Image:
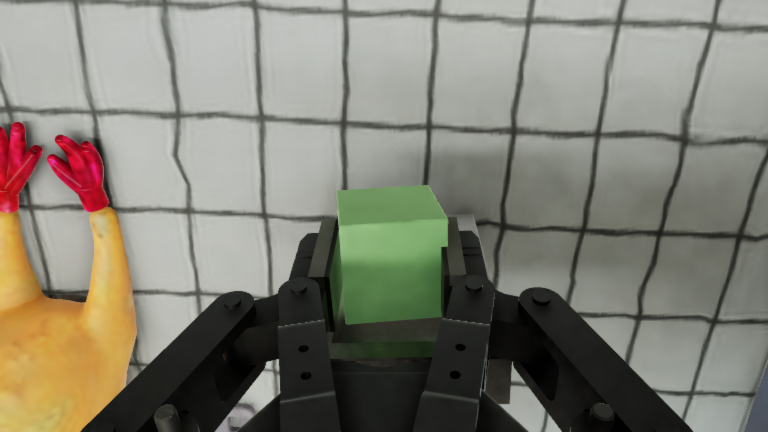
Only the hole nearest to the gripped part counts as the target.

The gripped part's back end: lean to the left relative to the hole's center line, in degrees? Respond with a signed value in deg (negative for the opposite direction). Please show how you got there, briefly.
Leading end at (390, 295)
30 mm back along its center line: (388, 218)
If it were straight, that would be at (387, 220)
The difference has a component of 1.2 px to the right
At about 2.9 px/mm, that's 1.2 / 2.9 = 0.4 mm
Its back end leans asin(0.4 / 30) = 1° that way, so its leading end points to the left
=> -1

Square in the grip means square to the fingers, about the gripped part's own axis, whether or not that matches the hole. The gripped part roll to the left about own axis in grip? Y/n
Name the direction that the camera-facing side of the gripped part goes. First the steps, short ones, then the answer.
Across its leading end, its midline runs from (343, 298) to (437, 291)
Square in the fingers, that would run from (343, 295) to (438, 294)
So it's rolled about 8° to the right
=> no

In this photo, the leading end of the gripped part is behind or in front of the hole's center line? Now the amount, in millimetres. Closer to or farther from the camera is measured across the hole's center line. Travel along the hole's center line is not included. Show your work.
Leading end at (390, 295), hole at (390, 307)
Gap along the axis ≈ 2.7 mm
Pushed straight in, it lands at (391, 301)
Its miss has a component of 5.9 px away from the viewer
Scale that way ≈ 1.52 px/mm
Offset = 5.9 / 1.52 = 3.9 mm
=> behind, 3.9 mm

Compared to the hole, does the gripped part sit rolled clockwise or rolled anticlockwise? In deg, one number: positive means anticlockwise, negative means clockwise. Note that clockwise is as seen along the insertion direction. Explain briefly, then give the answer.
Across its leading end, its midline runs from (343, 298) to (437, 291)
Matched to the hole, that would run from (343, 295) to (438, 294)
So it's rolled about 7° anticlockwise
=> +7

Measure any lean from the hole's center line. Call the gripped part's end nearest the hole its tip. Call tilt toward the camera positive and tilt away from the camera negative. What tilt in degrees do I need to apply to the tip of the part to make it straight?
-4°

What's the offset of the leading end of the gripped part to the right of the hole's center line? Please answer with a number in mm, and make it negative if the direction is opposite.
+0.2

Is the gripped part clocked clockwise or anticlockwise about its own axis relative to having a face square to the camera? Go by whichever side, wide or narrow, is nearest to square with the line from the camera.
anticlockwise
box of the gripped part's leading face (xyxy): [341, 270, 447, 325]
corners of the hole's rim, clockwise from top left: (342, 279), (440, 277), (448, 340), (331, 343)
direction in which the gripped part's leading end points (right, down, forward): [0.03, 0.94, 0.35]
